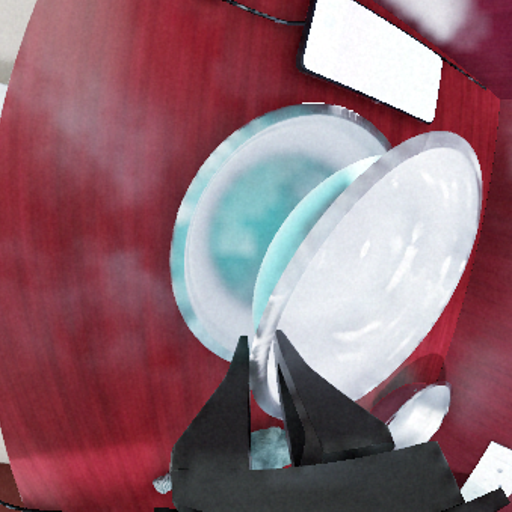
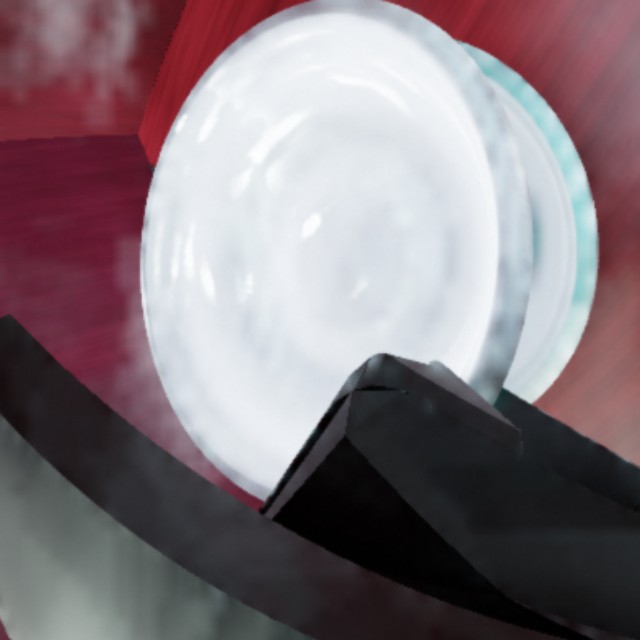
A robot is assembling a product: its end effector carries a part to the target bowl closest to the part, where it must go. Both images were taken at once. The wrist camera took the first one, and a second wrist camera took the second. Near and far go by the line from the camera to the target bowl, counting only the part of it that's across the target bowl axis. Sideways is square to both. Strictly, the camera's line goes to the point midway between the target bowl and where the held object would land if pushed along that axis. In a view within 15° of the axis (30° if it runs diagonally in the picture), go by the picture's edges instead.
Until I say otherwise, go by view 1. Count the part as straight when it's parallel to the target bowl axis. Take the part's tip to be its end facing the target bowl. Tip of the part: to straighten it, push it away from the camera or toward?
Away

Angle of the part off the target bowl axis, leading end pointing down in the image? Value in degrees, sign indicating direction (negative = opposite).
-6

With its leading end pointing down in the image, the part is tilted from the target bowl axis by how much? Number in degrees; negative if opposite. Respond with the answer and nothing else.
-6
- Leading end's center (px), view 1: (337, 257)
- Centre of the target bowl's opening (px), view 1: (316, 249)
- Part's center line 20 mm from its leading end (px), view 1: (361, 273)
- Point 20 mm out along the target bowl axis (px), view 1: (335, 259)
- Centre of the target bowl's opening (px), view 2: (379, 246)
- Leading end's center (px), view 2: (345, 256)
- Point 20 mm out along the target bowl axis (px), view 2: (350, 253)
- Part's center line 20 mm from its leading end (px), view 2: (312, 253)
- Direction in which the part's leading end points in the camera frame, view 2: [0.58, 0.05, 0.82]
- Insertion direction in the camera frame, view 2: [0.60, -0.16, 0.78]
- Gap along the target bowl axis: 21.2 mm
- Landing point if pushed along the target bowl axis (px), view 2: (376, 248)
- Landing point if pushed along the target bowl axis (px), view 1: (317, 246)
